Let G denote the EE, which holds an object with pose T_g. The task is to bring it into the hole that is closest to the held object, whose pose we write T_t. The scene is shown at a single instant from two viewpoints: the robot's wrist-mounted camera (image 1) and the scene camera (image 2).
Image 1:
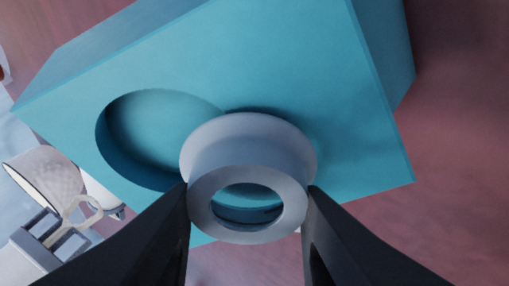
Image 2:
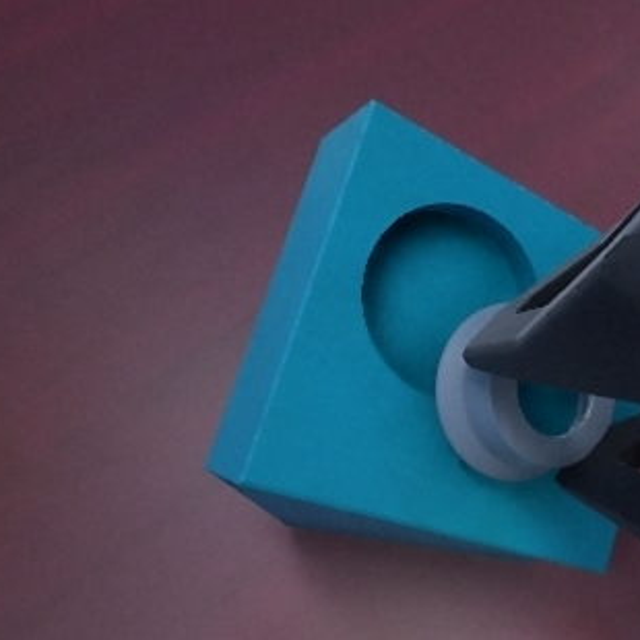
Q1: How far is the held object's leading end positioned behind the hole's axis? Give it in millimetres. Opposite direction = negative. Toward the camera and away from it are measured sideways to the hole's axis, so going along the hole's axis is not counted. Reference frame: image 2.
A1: 10.3
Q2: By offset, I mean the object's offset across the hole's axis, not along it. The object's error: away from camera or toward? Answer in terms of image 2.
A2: Away from the camera.
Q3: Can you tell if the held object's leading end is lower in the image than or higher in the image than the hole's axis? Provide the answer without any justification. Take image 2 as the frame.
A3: Lower
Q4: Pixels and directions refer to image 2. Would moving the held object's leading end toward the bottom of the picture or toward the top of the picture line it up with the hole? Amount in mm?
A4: Up, 19.5 mm
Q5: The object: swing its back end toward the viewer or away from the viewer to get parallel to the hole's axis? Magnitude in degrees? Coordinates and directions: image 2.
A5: Toward, 2°
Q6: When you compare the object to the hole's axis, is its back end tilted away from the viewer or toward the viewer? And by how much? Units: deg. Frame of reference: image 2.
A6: Away, 2°
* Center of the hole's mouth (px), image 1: (170, 148)
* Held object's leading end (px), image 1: (248, 166)
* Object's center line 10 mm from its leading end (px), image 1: (247, 193)
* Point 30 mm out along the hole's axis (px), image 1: (147, 242)
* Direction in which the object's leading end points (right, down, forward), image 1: [0.01, -0.65, 0.76]
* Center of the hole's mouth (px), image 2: (458, 302)
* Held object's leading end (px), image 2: (515, 392)
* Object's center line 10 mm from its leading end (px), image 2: (542, 391)
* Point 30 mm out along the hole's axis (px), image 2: (535, 289)
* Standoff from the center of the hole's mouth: 3.2 mm
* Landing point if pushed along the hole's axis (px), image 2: (507, 391)
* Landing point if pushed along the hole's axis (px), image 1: (248, 158)
